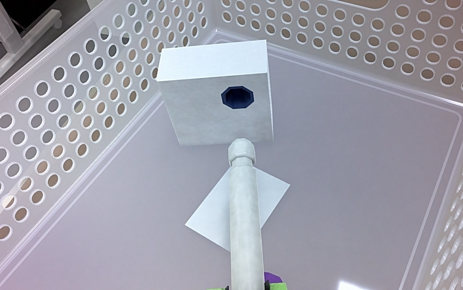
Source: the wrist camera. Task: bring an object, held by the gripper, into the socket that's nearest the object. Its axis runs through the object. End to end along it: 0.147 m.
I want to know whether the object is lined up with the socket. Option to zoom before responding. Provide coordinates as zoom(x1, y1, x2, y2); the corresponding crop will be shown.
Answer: zoom(140, 10, 360, 230)
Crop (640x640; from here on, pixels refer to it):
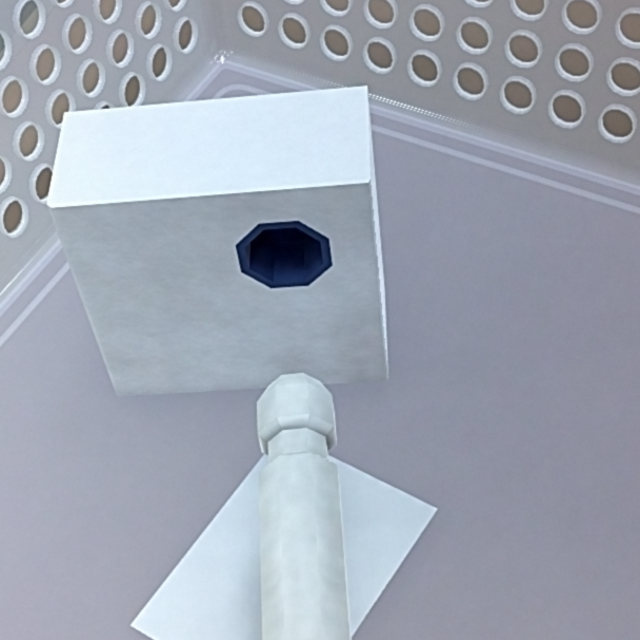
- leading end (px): x=295, y=388
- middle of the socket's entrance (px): x=284, y=255
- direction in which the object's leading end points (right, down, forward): [-0.02, -0.77, 0.64]
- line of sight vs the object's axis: 50°
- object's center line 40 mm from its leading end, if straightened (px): x=291, y=610
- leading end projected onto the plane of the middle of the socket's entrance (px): x=297, y=235

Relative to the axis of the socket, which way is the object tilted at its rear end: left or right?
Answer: right

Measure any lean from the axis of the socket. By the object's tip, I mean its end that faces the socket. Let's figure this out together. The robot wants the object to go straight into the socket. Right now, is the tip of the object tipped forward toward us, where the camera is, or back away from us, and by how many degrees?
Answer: Back away from us, 2 degrees.

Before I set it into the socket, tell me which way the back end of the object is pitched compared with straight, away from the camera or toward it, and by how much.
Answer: Toward the camera by 2°

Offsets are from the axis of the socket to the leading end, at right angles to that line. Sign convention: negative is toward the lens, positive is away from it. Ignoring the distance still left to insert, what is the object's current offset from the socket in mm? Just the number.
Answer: -5
